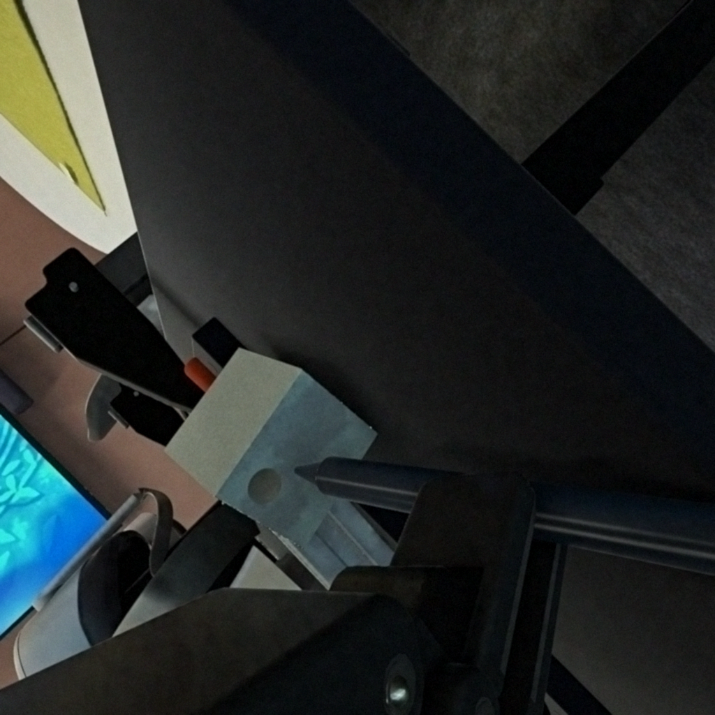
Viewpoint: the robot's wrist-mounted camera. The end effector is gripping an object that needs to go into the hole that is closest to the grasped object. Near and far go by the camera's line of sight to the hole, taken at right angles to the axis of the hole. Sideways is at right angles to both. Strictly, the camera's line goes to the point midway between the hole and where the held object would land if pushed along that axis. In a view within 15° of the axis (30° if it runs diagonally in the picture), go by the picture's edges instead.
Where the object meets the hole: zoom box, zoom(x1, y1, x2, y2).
zoom(210, 370, 410, 570)
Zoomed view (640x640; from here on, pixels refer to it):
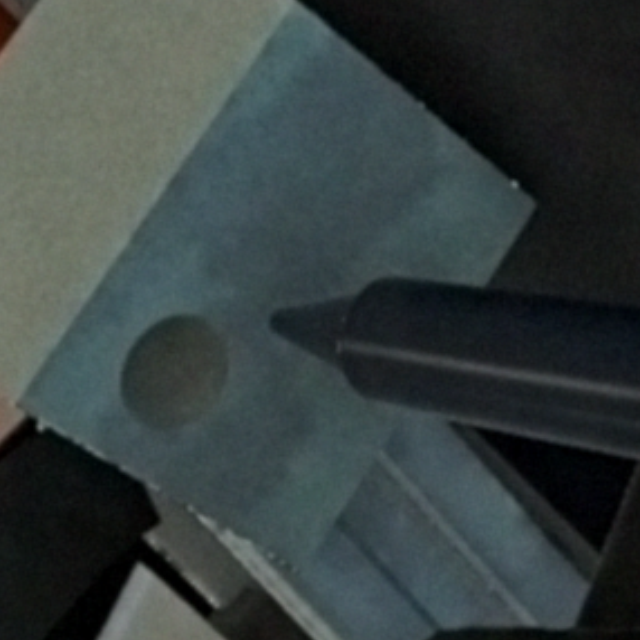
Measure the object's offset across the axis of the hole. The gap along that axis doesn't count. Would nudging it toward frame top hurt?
Yes
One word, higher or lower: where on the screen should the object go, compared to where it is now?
lower
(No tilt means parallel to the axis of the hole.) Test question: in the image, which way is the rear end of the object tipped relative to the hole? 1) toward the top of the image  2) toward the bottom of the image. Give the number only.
1
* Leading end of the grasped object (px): [276, 321]
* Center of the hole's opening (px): [175, 372]
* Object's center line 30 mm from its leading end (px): [529, 363]
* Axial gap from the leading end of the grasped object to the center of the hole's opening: 14.7 mm
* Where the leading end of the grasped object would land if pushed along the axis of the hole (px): [195, 270]
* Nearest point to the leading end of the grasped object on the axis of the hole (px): [254, 430]
